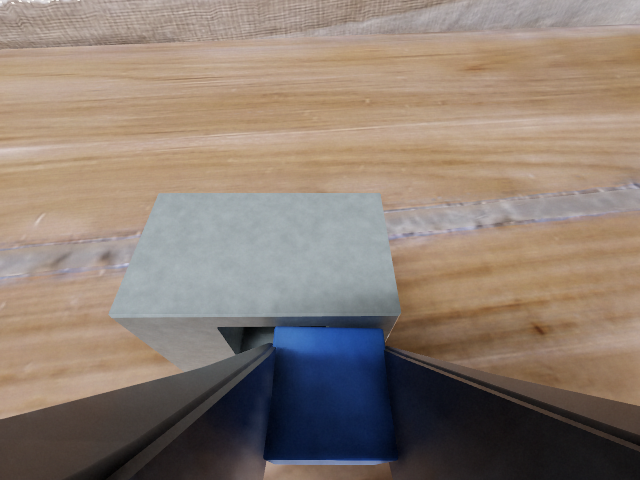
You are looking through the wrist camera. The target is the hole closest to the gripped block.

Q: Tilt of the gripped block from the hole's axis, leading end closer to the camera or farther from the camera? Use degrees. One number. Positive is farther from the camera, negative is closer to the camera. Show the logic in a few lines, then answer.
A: If it were straight, the gripped block would be seen about 72° from end-on
It's seen about 71° from end-on
Its tail end leans 72 - 71 = 1° closer to the camera, so its leading end points farther from the camera
Answer: +1

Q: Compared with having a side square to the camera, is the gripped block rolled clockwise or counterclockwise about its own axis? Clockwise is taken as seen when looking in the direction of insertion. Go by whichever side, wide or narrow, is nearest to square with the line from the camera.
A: clockwise

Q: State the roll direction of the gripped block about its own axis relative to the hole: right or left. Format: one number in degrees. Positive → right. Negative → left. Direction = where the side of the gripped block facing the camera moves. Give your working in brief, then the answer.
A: Across its leading end, its midline runs from [277, 343] to [373, 345]
Matched to the hole, that would run from [278, 344] to [374, 345]
So it's rolled about 2° right
Answer: +2

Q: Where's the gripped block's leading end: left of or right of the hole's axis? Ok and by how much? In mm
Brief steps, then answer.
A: Leading end at [326, 344], hole at [278, 344]
Gap along the axis ≈ 0.9 mm
Pushed straight in, it lands at [326, 341]
Its miss has a component of 47.3 px right
Scale that way ≈ 3.69 px/mm
Offset = 47.3 / 3.69 = 12.8 mm
Answer: right, 12.8 mm

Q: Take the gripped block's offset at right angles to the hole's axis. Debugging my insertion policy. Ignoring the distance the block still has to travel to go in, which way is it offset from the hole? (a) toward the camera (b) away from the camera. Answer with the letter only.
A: a

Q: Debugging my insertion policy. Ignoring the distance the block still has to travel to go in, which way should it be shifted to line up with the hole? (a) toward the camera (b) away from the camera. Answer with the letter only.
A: b

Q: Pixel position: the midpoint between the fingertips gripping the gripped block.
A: [322, 359]

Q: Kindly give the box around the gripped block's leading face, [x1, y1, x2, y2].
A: [274, 325, 383, 360]

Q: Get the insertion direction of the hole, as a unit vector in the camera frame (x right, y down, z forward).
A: [-0.01, -0.80, 0.60]

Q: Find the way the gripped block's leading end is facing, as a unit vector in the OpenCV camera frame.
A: [0.00, -0.79, 0.61]

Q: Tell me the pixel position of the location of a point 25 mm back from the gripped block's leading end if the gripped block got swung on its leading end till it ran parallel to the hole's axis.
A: [328, 459]

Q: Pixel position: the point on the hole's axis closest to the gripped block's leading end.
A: [278, 348]
